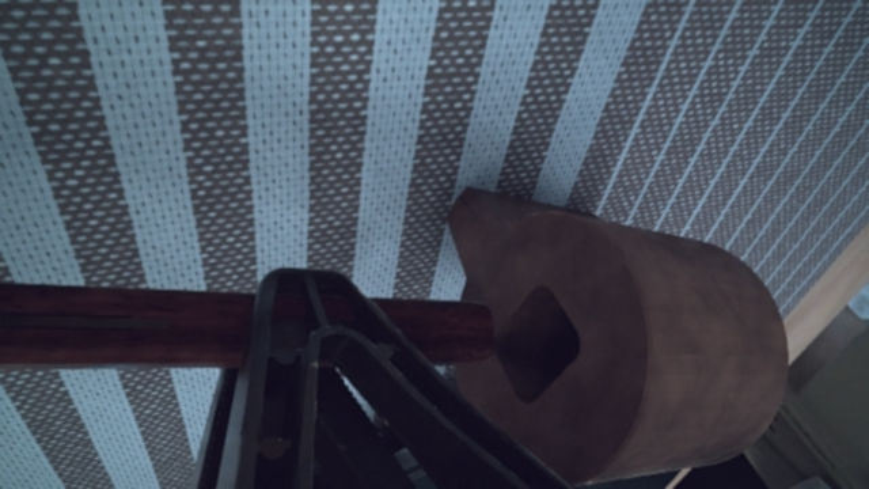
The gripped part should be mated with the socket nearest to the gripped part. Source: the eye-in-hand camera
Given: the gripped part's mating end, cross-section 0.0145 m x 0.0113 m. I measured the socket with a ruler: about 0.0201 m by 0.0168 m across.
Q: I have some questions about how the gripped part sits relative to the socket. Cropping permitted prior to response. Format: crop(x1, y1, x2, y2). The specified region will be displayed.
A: crop(380, 240, 610, 470)
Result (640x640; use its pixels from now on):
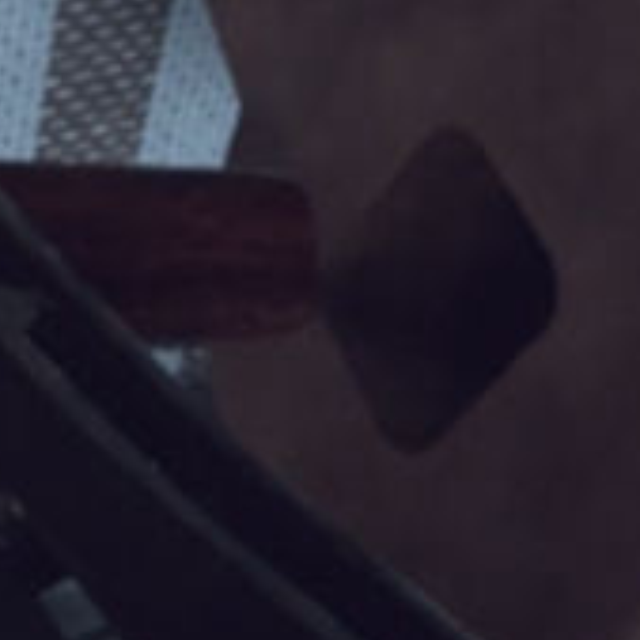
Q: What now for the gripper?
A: Turn the gripped part 32° counterclockwise, as seen from its rear end. Shift the gripped part 7.0 mm towards the camera. Then slide it straight in.
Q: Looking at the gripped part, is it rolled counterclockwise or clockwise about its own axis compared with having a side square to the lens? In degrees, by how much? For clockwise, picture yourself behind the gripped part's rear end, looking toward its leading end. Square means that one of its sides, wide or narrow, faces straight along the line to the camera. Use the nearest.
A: counterclockwise, 7°
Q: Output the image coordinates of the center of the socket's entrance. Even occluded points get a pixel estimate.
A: x=429, y=290
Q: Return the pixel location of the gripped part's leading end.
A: x=261, y=262
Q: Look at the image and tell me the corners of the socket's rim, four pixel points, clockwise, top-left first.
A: x=455, y=102, x=577, y=296, x=402, y=477, x=305, y=284
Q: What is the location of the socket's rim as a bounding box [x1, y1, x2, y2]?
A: [305, 102, 577, 477]
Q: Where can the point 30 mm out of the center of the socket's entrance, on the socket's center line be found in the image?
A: x=63, y=278
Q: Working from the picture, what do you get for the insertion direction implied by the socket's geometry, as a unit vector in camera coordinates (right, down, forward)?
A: [0.81, 0.11, 0.57]
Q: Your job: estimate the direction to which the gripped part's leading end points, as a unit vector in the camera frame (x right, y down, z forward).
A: [0.81, 0.10, 0.58]
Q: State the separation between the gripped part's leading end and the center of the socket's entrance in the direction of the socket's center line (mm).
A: 9.3 mm
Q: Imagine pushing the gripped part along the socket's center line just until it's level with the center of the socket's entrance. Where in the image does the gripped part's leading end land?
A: x=360, y=266
